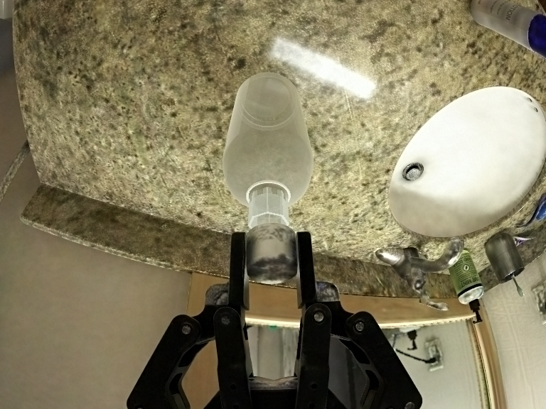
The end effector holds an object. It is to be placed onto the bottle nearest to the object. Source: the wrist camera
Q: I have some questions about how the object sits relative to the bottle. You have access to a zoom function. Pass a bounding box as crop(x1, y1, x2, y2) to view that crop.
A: crop(190, 170, 310, 290)
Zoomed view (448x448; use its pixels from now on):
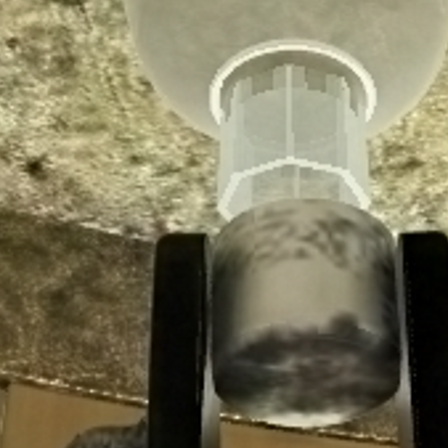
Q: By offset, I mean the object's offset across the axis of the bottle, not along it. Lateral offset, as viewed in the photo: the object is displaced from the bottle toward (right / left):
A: Right
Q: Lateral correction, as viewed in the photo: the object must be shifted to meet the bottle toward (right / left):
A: Left
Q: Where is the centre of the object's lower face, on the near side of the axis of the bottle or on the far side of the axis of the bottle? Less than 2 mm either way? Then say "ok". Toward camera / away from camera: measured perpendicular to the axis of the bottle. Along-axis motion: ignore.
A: far side
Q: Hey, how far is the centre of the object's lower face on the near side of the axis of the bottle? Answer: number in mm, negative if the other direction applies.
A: -6.0
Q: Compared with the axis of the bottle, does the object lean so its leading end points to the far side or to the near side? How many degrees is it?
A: far side, 4 degrees
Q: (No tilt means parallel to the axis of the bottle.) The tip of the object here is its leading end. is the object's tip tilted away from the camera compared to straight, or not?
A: yes
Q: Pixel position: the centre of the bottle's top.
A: (293, 206)
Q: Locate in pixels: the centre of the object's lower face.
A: (304, 260)
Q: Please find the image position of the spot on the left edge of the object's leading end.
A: (210, 260)
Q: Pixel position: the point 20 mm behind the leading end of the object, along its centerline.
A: (306, 372)
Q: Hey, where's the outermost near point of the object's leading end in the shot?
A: (304, 197)
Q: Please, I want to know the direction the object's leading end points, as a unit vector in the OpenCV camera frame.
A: [-0.02, -0.70, 0.72]
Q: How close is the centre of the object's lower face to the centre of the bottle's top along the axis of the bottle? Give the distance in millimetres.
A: 5.7 mm
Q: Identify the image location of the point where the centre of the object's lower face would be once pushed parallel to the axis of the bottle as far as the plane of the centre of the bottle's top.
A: (304, 229)
